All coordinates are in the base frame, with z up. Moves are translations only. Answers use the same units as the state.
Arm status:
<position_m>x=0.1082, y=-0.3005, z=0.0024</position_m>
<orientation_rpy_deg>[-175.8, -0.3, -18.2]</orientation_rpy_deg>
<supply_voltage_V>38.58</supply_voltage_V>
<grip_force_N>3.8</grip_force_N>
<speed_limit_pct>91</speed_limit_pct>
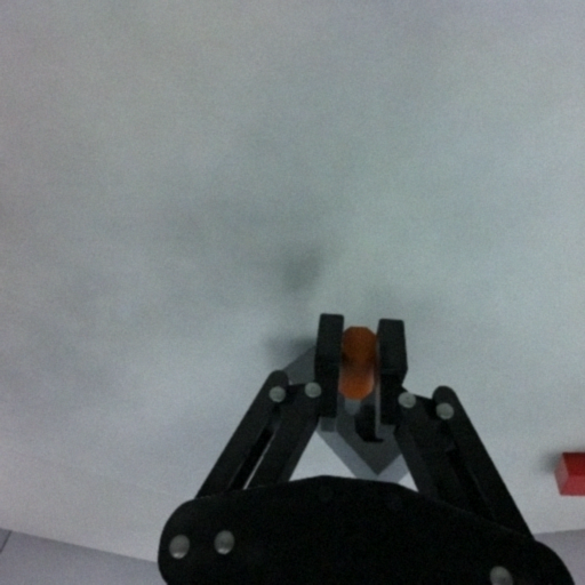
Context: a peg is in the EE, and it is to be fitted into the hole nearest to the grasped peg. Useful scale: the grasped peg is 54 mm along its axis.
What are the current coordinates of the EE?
x=0.1082, y=-0.3005, z=0.0024

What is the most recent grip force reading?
3.8 N
